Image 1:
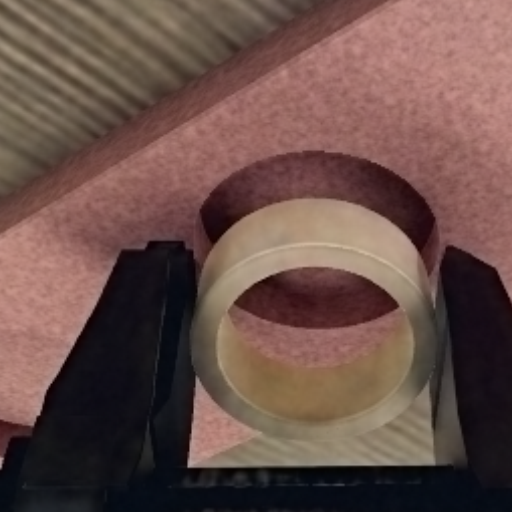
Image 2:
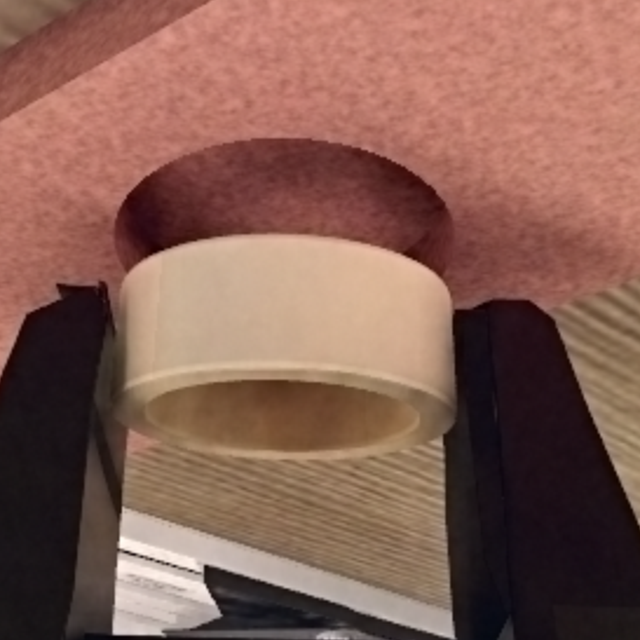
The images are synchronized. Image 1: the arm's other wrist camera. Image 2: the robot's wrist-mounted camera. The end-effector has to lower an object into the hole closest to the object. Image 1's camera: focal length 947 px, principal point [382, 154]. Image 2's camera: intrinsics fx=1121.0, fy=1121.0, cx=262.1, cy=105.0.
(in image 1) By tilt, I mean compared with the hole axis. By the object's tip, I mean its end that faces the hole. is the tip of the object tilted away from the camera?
yes
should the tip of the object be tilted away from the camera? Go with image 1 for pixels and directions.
no
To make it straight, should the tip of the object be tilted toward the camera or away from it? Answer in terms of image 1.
The tip should be tilted 11° toward the camera.
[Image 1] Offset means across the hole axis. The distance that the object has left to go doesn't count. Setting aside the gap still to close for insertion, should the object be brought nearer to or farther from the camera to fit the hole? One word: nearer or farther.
nearer
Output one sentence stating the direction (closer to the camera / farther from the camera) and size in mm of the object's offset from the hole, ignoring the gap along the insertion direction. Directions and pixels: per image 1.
The object is 2.8 mm farther from the camera.
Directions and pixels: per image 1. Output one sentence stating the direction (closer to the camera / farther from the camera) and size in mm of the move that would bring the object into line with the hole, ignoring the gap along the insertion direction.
Move it 2.8 mm closer to the camera.
